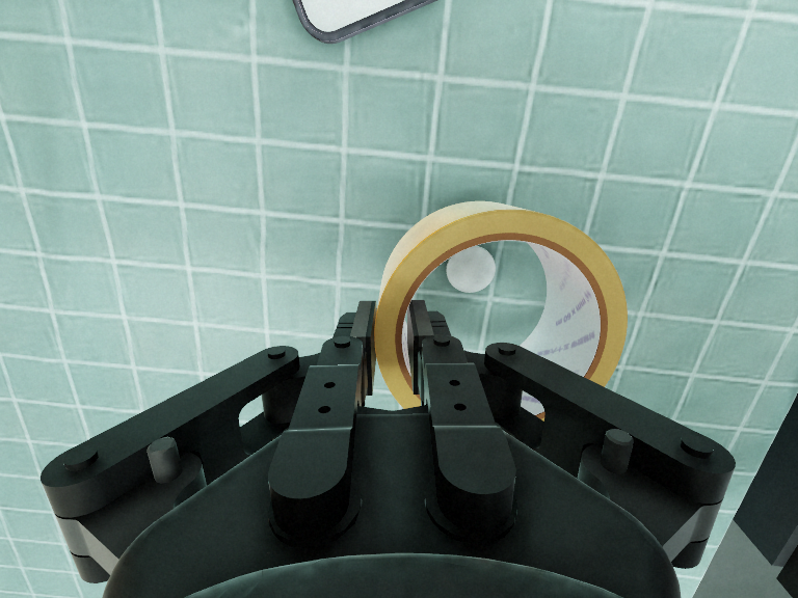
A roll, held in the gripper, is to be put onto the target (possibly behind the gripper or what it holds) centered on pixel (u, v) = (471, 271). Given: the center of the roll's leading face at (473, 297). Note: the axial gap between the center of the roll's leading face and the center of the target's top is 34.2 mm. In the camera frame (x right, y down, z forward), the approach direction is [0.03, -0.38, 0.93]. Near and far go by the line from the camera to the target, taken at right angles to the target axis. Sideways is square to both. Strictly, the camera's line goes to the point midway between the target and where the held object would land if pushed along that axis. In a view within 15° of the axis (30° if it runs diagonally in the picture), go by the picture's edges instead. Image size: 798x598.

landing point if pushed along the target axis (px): (465, 275)
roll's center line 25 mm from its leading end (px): (484, 313)
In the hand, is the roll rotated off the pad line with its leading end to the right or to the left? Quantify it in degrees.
1° right
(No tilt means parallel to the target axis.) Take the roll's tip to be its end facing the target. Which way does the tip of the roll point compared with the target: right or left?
Left
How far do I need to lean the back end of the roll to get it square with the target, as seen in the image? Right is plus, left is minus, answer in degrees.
-4°
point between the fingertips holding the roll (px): (392, 329)
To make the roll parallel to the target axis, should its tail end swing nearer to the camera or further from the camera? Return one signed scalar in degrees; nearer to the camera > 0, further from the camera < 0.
-4
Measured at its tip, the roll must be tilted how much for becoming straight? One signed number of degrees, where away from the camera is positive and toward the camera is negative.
-4°
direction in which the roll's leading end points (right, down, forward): [0.00, -0.29, 0.96]
